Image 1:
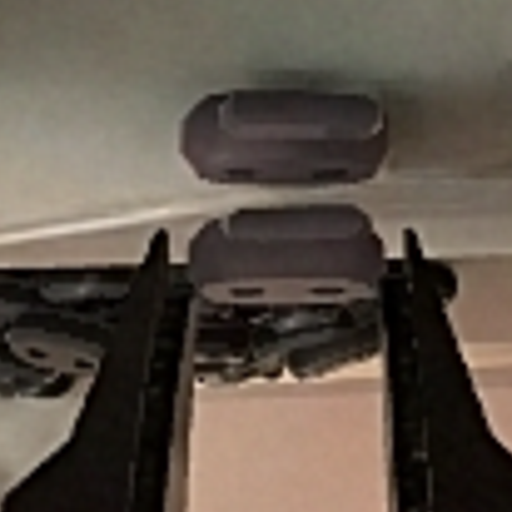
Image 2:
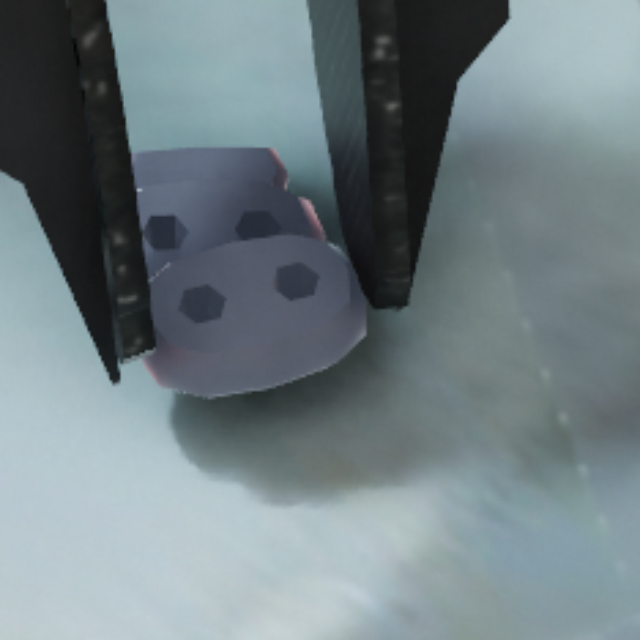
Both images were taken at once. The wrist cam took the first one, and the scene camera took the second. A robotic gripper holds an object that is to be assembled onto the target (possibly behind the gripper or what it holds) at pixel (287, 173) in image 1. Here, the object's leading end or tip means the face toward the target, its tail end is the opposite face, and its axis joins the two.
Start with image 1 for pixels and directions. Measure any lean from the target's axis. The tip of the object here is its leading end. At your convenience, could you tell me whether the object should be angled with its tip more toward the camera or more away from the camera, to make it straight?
Toward

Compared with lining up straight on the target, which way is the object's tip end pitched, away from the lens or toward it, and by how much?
Away from the lens, 5°

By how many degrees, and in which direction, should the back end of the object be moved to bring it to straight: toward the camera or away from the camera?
5°, away from the camera

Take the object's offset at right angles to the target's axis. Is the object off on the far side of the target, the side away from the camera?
Yes

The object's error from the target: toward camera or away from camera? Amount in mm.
Away from camera, 14 mm.

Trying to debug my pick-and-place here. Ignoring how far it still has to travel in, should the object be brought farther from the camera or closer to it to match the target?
Closer
